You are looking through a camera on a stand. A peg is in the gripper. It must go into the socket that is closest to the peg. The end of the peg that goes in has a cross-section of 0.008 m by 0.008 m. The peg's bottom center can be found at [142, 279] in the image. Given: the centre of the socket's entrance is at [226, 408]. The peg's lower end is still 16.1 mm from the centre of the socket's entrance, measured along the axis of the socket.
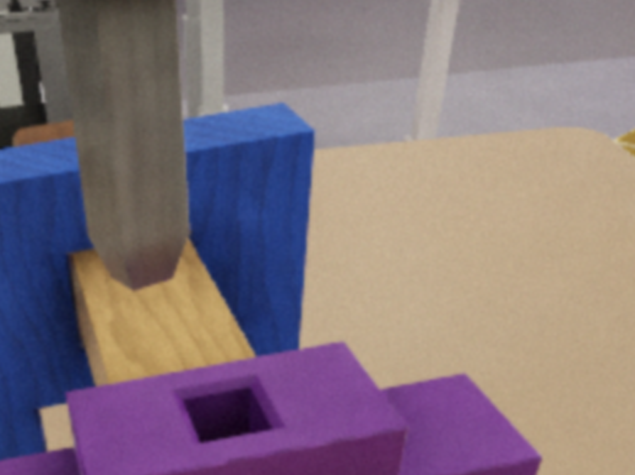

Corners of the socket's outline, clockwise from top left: [177, 392], [252, 378], [278, 425], [197, 440]
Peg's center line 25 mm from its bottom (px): [117, 18]
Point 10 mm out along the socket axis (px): [226, 335]
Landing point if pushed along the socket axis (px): [151, 397]
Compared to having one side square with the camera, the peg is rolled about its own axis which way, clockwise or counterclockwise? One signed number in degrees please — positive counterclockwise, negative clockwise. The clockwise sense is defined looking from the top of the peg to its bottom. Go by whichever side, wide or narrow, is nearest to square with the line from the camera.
28
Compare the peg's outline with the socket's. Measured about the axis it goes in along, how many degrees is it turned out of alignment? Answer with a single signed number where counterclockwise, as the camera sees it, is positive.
+19 degrees
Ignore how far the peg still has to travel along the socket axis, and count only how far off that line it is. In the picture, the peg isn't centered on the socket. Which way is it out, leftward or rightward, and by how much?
Leftward, 9 mm
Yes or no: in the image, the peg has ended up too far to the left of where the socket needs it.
Yes
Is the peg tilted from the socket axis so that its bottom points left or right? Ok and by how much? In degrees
Right, 1 deg
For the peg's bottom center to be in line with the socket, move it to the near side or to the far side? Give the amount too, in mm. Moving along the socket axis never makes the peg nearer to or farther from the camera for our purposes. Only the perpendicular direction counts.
Near side, 3 mm
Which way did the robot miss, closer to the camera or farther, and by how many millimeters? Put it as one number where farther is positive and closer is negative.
+3 mm
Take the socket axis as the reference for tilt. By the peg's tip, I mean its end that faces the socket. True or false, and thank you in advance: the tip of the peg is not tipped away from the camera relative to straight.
True
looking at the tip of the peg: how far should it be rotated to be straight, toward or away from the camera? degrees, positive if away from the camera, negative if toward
+7°
